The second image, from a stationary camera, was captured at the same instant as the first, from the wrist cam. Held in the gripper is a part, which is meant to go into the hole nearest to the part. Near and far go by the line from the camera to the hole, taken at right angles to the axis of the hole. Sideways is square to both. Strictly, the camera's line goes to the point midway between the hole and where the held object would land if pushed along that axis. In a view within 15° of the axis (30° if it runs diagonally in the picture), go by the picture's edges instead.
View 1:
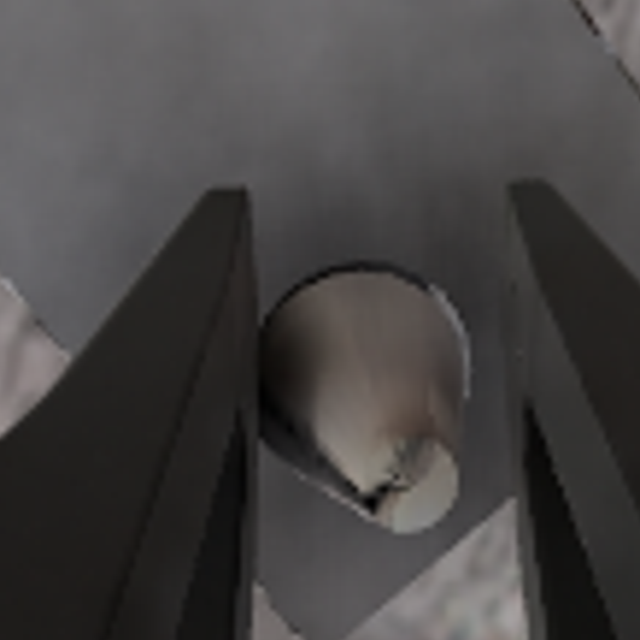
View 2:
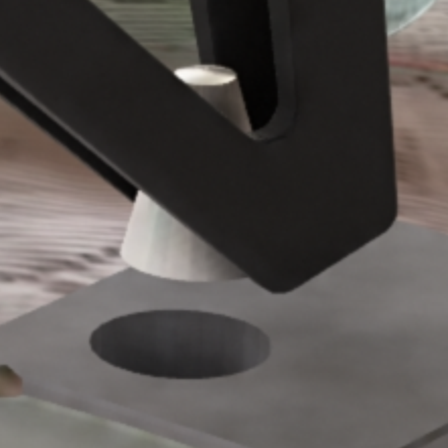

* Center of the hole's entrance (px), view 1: (359, 374)
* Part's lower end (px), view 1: (356, 379)
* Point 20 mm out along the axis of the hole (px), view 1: (419, 472)
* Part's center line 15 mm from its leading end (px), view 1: (402, 464)
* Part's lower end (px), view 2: (203, 254)
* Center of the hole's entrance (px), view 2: (181, 343)
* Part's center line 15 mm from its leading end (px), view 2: (203, 108)
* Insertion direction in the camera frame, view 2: [-0.05, 0.93, 0.37]
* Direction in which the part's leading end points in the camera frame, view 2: [-0.02, 0.93, 0.38]
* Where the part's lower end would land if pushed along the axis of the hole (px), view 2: (200, 334)
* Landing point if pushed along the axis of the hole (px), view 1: (335, 344)
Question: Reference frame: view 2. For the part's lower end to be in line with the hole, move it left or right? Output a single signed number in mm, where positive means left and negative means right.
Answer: 2
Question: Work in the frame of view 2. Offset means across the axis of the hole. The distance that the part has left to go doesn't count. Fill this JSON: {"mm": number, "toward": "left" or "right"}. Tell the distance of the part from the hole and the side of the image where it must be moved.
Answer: {"mm": 2, "toward": "left"}
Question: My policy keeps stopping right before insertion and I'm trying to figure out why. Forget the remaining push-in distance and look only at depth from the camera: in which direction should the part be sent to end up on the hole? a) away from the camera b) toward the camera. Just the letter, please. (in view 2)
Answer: b
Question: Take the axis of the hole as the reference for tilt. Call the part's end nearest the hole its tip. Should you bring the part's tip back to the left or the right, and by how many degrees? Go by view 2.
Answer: The left, 1.9°
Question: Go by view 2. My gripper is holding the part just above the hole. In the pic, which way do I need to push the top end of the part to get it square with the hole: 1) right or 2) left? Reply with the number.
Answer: 1
